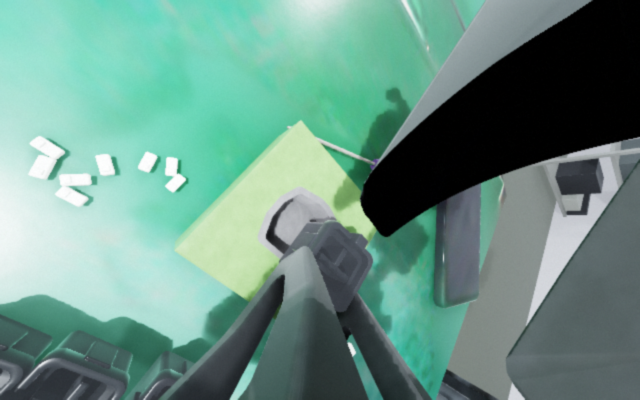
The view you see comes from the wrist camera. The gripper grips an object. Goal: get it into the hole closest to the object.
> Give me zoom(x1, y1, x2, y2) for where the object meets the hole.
zoom(210, 130, 430, 350)
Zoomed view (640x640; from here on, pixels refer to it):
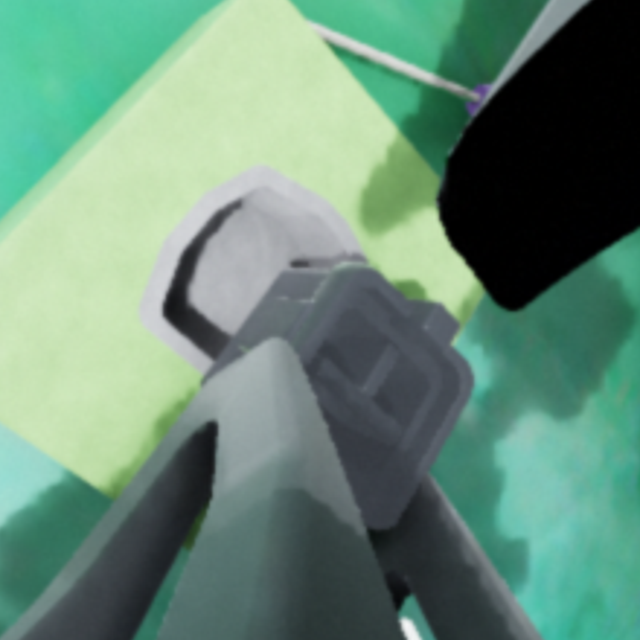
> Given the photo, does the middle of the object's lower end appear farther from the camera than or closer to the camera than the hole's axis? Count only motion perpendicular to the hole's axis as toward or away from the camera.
Farther
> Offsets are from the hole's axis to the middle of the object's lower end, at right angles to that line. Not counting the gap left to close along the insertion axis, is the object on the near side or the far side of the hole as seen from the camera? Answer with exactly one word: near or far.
far
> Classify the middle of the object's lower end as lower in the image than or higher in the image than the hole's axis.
Lower
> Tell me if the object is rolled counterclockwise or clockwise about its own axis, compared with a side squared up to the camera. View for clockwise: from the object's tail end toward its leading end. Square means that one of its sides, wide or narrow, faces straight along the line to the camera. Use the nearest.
Clockwise
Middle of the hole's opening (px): [272, 298]
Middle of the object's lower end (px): [296, 371]
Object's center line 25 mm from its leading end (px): [384, 400]
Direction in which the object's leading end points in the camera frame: [-0.52, 0.05, 0.85]
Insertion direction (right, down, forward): [-0.52, 0.04, 0.85]
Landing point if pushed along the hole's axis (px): [289, 369]
